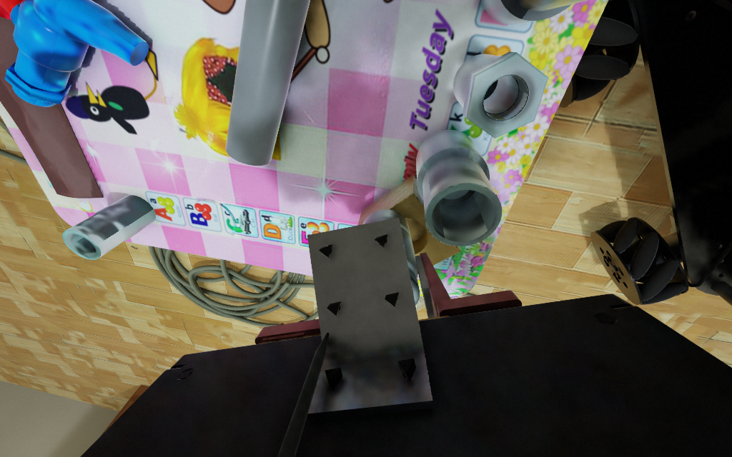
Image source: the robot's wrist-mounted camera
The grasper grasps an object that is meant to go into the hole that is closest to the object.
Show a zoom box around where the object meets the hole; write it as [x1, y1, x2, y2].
[310, 150, 440, 280]
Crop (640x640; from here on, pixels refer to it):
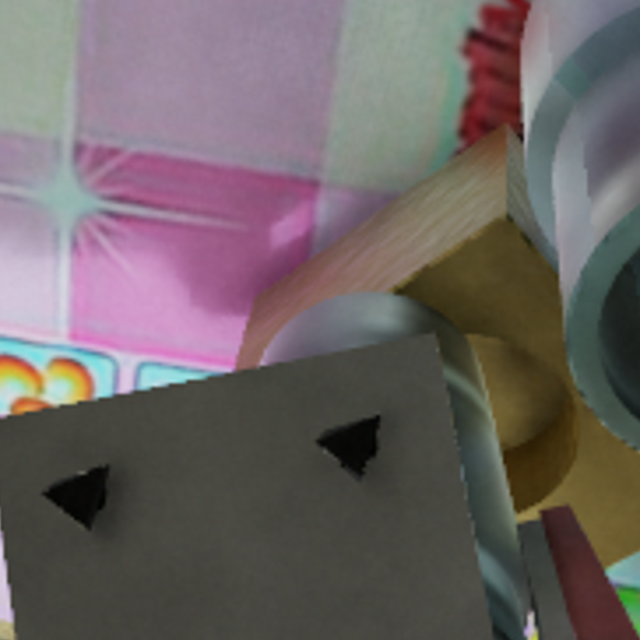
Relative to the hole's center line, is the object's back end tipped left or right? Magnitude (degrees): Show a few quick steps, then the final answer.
Leading end at (368, 397)
10 mm back along its center line: (370, 429)
If it were straight, that would be at (363, 434)
The difference has a component of 7.0 px right
At about 6.76 px/mm, that's 7.0 / 6.76 = 1.0 mm
Its back end leans asin(1.0 / 10) = 6° that way, so its leading end points left
Final answer: 6° right
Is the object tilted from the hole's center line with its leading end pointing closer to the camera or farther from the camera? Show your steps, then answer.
Leading end at (368, 397)
10 mm back along its center line: (370, 429)
If it were straight, that would be at (363, 434)
The difference has a component of 5.5 px closer to the camera
At about 5.53 px/mm, that's 5.5 / 5.53 = 1.0 mm
Its back end leans asin(1.0 / 10) = 6° that way, so its leading end points farther from the camera
Final answer: farther
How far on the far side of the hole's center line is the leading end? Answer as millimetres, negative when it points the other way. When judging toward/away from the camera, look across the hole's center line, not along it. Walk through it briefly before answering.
Leading end at (368, 397), hole at (461, 433)
Gap along the axis ≈ 3.1 mm
Pushed straight in, it lands at (370, 386)
Its miss has a component of 38.5 px closer to the camera
Scale that way ≈ 5.28 px/mm
Offset = 38.5 / 5.28 = 7.3 mm
Final answer: -7.3
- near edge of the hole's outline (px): (472, 334)
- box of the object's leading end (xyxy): [253, 292, 483, 495]
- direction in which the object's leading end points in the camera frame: [0.03, -0.46, 0.89]
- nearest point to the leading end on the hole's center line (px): (461, 444)
